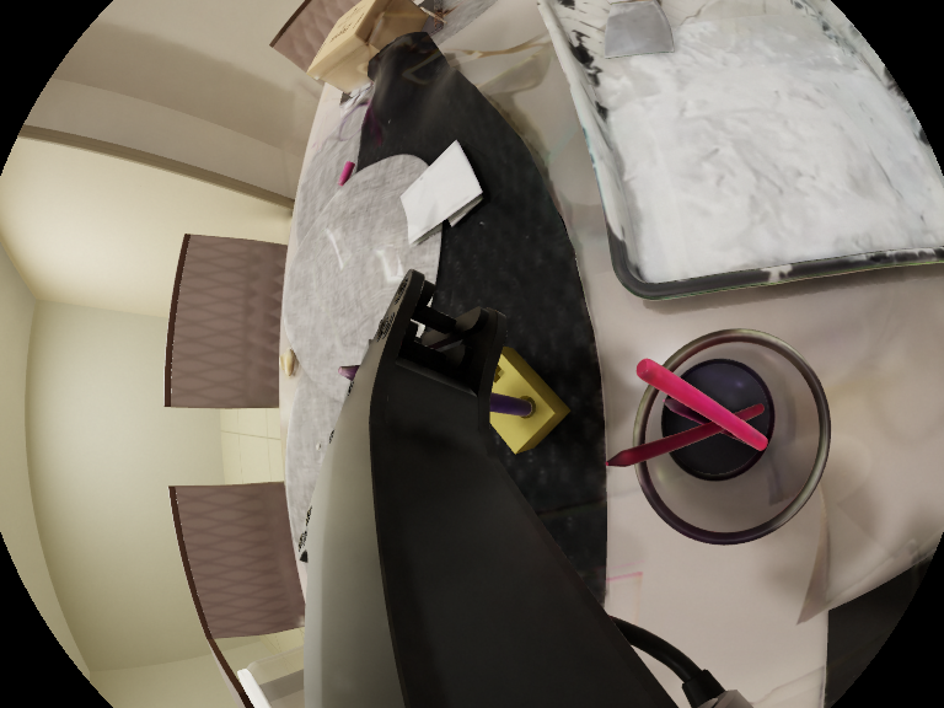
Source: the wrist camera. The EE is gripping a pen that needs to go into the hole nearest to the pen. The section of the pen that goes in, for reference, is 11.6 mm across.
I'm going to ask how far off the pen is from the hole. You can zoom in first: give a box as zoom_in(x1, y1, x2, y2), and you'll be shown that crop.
zoom_in(450, 340, 580, 470)
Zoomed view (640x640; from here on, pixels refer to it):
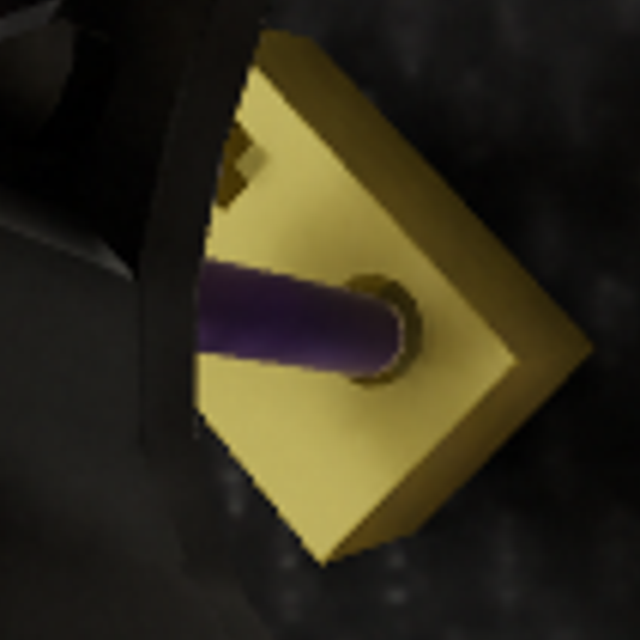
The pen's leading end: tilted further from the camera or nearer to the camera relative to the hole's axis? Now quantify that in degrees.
1.9 degrees nearer
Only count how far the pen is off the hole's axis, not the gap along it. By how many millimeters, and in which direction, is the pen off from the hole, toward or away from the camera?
2.7 mm toward the camera
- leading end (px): x=376, y=337
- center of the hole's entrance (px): x=371, y=330
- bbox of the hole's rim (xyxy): [322, 273, 422, 387]
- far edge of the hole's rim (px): x=321, y=335
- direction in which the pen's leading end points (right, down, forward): [0.62, 0.21, 0.76]
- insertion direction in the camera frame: [0.58, 0.09, 0.81]
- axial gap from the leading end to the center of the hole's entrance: 3.9 mm
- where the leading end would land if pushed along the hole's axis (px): x=388, y=336
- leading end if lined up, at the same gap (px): x=359, y=331
